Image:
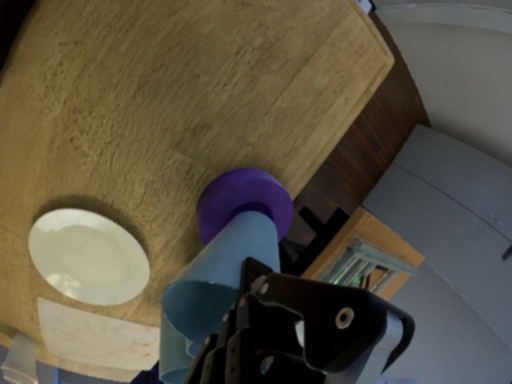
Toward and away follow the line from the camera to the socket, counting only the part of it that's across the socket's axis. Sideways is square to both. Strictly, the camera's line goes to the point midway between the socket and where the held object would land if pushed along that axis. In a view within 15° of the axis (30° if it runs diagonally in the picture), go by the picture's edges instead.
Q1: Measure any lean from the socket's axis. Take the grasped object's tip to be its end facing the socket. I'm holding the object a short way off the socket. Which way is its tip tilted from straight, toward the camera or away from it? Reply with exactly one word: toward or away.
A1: away
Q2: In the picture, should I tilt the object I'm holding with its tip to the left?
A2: Yes
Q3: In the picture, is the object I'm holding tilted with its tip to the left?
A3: No
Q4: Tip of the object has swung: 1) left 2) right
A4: 2
